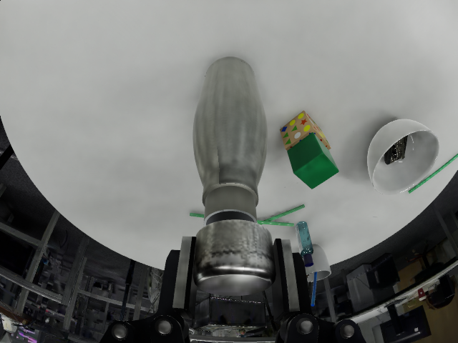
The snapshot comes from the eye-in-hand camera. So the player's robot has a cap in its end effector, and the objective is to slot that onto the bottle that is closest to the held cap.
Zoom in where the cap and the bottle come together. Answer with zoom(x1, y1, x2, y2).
zoom(140, 130, 310, 300)
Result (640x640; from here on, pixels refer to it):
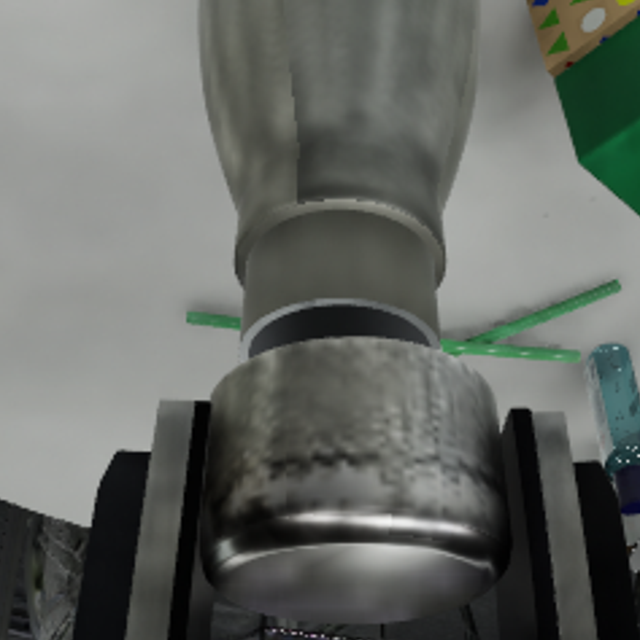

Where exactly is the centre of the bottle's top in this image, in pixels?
[340, 359]

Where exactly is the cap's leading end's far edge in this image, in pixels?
[352, 472]

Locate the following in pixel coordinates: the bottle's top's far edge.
[341, 410]

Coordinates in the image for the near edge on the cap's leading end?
[352, 327]

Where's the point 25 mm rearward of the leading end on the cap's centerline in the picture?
[353, 579]

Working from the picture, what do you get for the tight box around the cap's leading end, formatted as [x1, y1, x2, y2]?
[209, 327, 494, 471]

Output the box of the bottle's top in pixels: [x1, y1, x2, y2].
[239, 298, 441, 409]

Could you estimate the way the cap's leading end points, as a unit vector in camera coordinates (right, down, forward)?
[0.00, -0.68, 0.73]

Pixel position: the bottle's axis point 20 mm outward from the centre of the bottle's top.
[340, 472]

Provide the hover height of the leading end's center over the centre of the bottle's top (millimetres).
15.5 mm

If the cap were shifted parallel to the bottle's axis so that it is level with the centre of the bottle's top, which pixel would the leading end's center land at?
[350, 319]

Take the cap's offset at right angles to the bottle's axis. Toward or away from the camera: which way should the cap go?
Away from the camera

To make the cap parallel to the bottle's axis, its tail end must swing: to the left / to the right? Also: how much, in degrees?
0°

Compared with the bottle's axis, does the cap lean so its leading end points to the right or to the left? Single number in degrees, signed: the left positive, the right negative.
0

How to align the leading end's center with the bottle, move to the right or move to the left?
Left

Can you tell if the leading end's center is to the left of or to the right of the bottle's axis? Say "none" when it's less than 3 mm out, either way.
none
